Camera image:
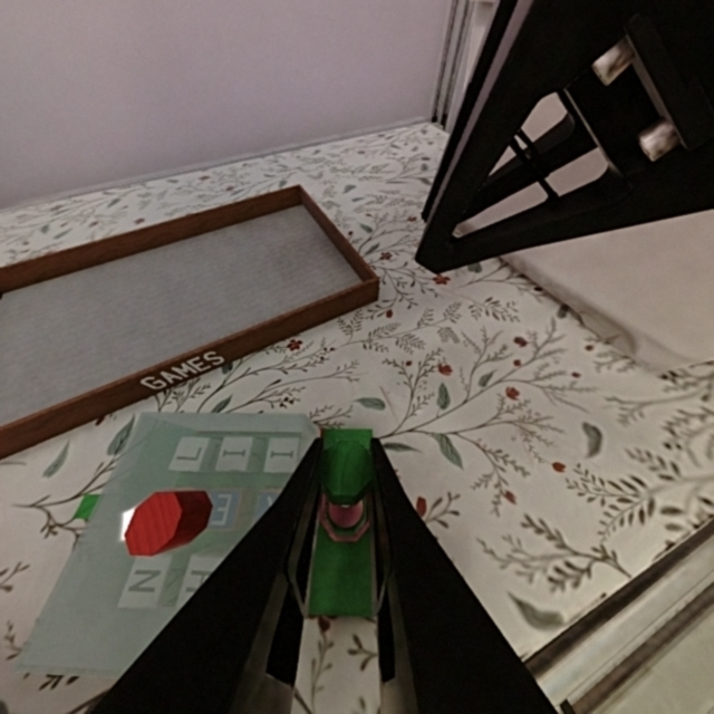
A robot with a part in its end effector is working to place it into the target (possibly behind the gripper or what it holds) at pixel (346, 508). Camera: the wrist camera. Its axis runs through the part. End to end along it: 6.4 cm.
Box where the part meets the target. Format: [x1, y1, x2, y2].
[230, 400, 480, 650]
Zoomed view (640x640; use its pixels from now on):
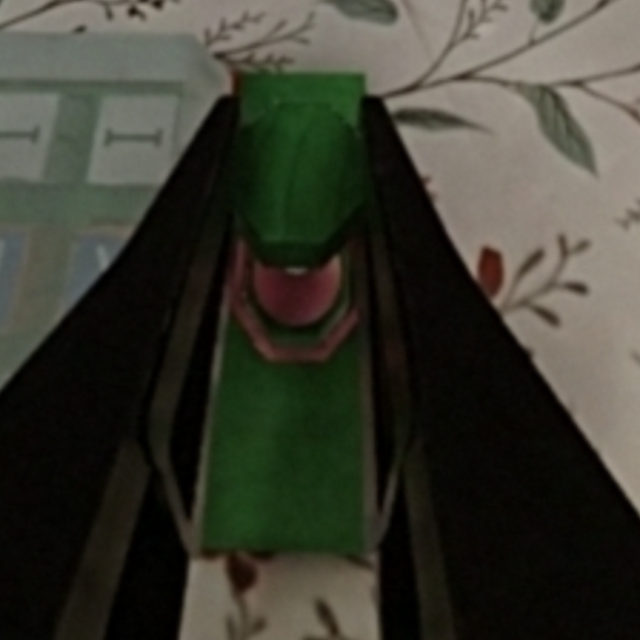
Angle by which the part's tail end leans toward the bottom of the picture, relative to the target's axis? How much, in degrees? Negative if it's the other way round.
-20
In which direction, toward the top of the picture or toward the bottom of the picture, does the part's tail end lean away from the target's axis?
up
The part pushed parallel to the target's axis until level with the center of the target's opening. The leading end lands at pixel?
(299, 285)
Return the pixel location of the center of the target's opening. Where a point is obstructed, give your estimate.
(298, 276)
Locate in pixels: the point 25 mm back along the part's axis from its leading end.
(297, 251)
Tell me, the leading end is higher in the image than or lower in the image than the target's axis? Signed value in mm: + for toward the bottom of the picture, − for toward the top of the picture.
2
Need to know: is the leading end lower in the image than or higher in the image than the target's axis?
lower
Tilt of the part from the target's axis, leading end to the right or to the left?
left
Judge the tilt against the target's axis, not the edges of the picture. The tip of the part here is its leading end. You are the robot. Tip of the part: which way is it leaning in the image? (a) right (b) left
b
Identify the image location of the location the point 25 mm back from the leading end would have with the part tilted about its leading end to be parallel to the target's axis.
(287, 305)
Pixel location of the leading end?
(297, 289)
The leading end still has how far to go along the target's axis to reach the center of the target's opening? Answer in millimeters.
Can't tell exactly when looking along the axis: about 0 to 13 mm. A look from the side would help.
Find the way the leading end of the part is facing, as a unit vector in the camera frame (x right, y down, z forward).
[-0.03, 0.76, 0.64]
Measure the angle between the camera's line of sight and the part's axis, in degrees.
14
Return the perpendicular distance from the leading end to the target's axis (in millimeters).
2
